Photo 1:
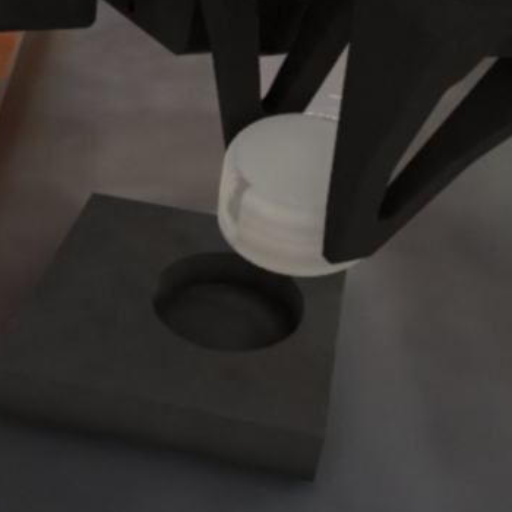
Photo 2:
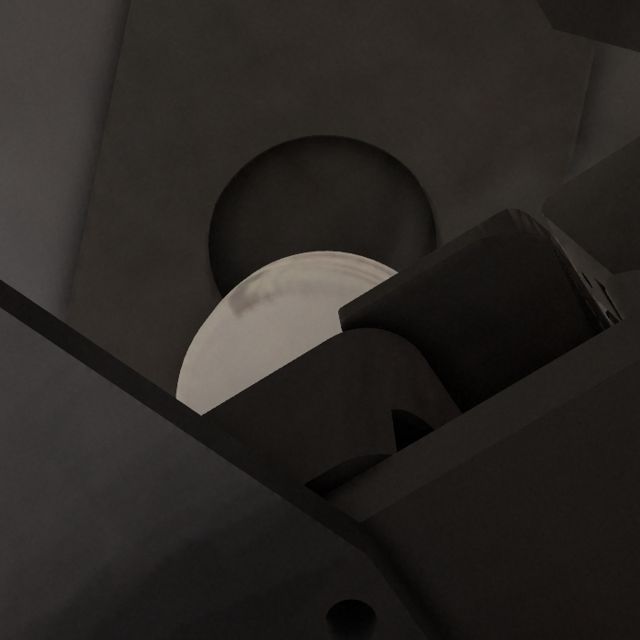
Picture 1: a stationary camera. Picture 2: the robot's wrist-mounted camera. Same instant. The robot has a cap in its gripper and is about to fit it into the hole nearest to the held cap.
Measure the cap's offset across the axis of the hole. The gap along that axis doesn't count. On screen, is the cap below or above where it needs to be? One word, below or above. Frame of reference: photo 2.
below
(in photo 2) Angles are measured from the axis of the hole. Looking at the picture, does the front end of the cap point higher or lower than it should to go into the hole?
lower
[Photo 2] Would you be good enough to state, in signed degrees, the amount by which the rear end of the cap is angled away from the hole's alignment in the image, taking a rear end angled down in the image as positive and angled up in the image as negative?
-2.9°
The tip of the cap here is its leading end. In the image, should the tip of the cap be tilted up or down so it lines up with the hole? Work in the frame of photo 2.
up
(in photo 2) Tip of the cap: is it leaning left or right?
Right.
